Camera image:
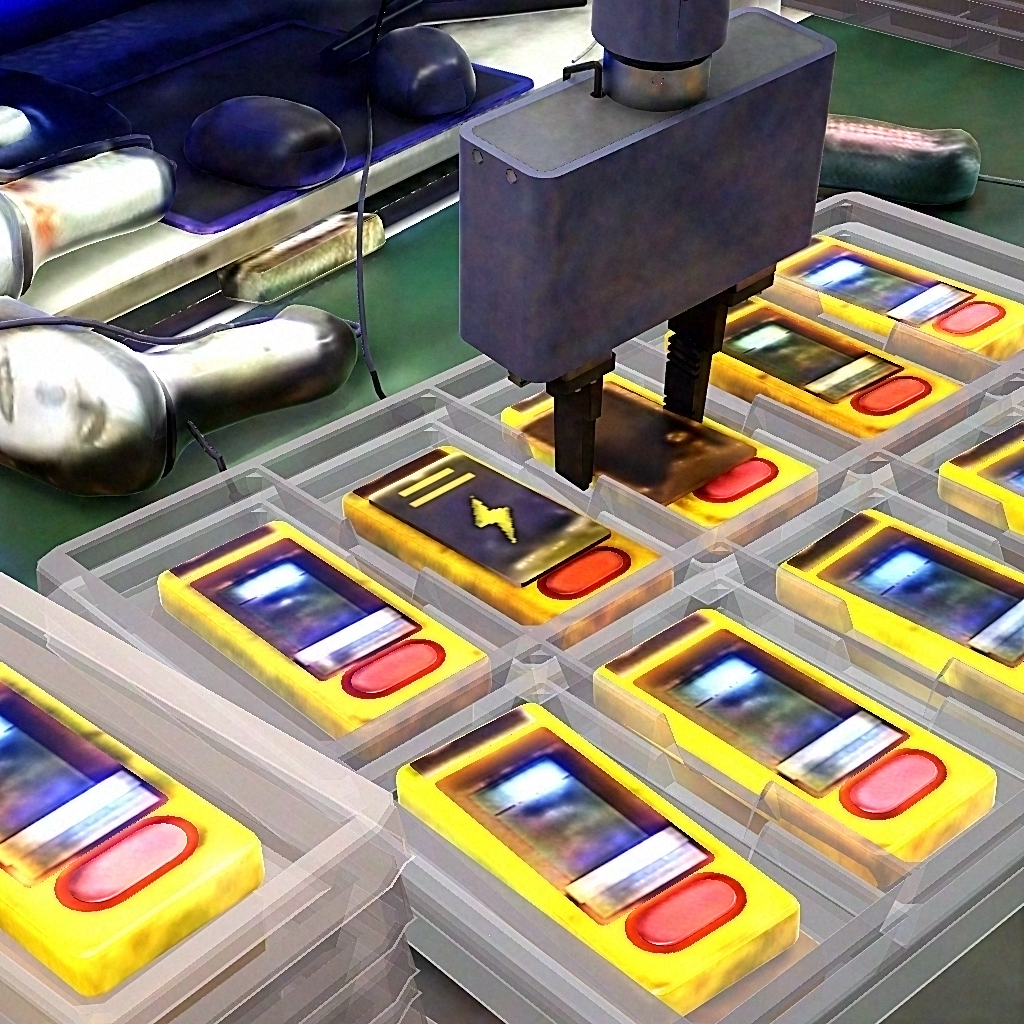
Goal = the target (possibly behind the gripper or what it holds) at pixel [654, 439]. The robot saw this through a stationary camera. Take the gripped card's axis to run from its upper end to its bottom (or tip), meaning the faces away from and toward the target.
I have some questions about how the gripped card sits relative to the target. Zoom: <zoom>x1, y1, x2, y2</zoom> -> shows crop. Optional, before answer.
<zoom>310, 110, 930, 730</zoom>
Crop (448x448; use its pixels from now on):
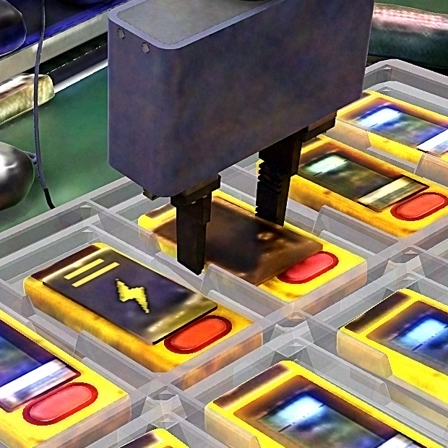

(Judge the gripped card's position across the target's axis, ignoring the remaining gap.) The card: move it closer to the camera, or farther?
Farther

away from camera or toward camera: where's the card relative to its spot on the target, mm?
toward camera, 12.4 mm

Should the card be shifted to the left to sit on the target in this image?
No

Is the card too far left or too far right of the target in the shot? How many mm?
Left, 9.1 mm

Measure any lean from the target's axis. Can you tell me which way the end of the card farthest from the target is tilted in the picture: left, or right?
Left

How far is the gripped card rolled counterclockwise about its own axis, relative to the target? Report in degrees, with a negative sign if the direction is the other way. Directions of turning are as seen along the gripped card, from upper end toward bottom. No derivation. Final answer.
0

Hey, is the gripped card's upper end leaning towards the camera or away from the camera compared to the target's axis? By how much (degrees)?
0°
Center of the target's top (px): (248, 237)
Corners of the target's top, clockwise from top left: (134, 217), (206, 183), (370, 259), (297, 301)
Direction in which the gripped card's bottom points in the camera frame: [0.07, 0.85, 0.53]

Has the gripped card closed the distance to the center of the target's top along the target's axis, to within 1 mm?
No
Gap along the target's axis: 5.3 mm
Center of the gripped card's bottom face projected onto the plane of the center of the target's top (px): (232, 249)
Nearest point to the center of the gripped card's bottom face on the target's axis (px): (248, 229)
